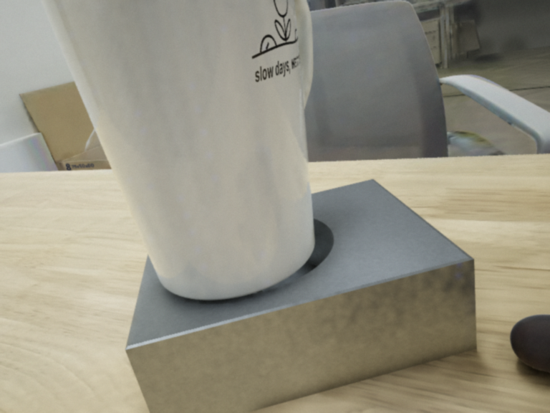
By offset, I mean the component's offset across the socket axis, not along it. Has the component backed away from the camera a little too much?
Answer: No

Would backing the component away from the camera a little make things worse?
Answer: No

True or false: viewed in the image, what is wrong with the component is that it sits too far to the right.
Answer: False

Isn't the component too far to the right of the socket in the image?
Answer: No

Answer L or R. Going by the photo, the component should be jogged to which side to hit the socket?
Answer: R

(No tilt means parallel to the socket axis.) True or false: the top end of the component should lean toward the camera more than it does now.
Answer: False

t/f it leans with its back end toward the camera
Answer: true

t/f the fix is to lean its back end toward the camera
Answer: false
